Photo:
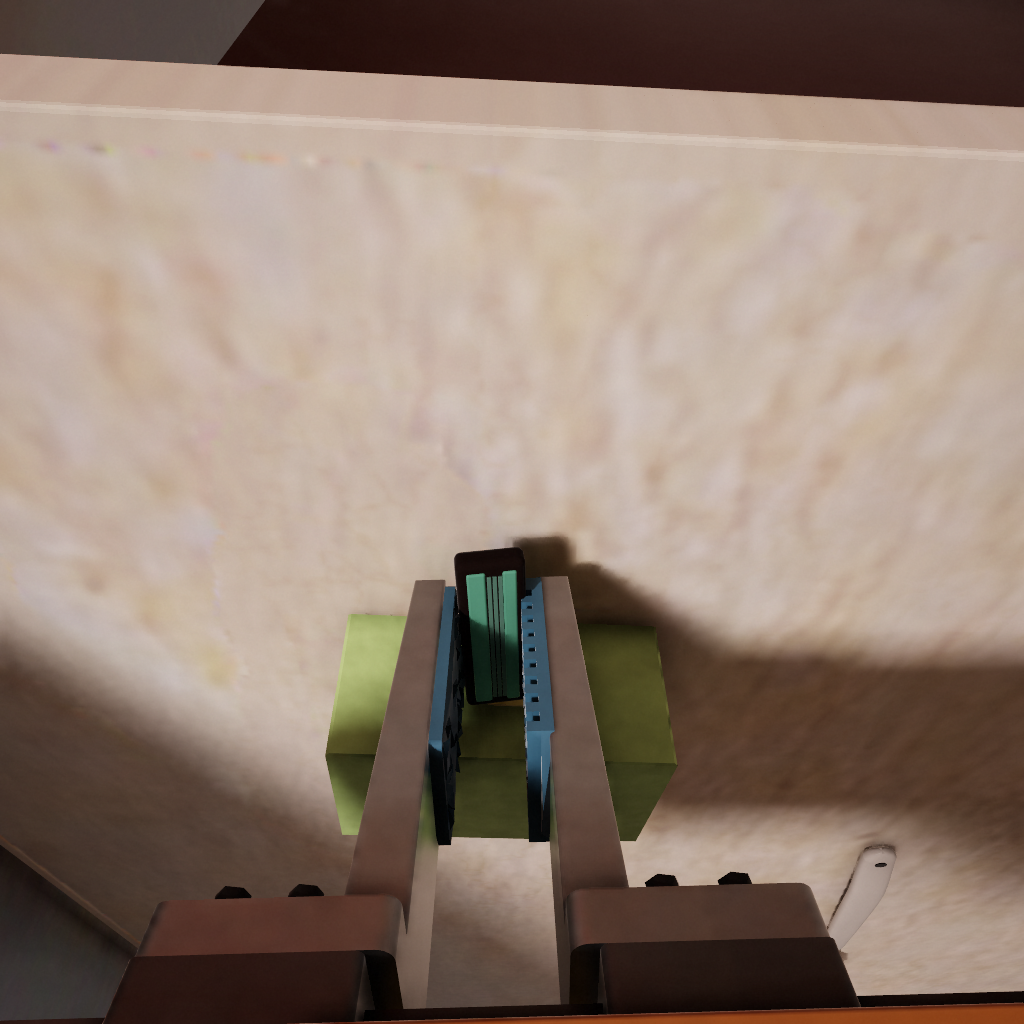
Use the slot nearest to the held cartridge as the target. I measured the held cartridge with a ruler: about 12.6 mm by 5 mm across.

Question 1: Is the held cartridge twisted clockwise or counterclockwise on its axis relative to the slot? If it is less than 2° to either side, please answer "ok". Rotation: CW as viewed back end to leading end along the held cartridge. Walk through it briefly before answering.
Across its leading end, its midline runs from [466, 699] to [526, 692]
Matched to the slot, that would run from [466, 696] to [526, 695]
So it's rolled about 6° counterclockwise
Final answer: Counterclockwise

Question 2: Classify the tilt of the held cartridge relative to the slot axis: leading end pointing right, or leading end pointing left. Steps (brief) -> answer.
Leading end at [496, 695]
30 mm back along its center line: [491, 595]
If it were straight, that would be at [507, 613]
The difference has a component of 19.3 px left
At about 5.47 px/mm, that's 19.3 / 5.47 = 3.5 mm
Its back end leans asin(3.5 / 30) = 7° that way, so its leading end points right
Final answer: Right

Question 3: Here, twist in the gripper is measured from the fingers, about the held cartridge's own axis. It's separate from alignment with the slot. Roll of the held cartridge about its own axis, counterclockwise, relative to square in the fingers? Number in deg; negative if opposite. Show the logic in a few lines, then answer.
Across its leading end, its midline runs from [466, 699] to [526, 692]
Square in the fingers, that would run from [466, 696] to [526, 694]
So it's rolled about 6° counterclockwise
Final answer: 6

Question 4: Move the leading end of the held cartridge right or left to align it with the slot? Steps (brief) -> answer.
Leading end at [496, 695], slot at [513, 692]
Gap along the axis ≈ 3.4 mm
Pushed straight in, it lands at [495, 703]
Its miss has a component of 15.8 px left
Scale that way ≈ 4.67 px/mm
Offset = 15.8 / 4.67 = 3.4 mm
Final answer: Right

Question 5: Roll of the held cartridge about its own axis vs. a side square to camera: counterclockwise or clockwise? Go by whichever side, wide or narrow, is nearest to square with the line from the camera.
Counterclockwise

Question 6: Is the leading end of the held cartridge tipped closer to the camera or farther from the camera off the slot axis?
Closer

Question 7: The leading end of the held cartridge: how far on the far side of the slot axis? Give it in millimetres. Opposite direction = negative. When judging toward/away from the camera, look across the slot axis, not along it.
-3.4

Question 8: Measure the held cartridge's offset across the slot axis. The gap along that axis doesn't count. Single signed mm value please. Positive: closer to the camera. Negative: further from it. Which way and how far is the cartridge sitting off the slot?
3.4

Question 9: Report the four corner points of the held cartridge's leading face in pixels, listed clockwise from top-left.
[465, 690], [524, 683], [527, 701], [467, 708]

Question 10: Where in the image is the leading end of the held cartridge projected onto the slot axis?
[514, 684]
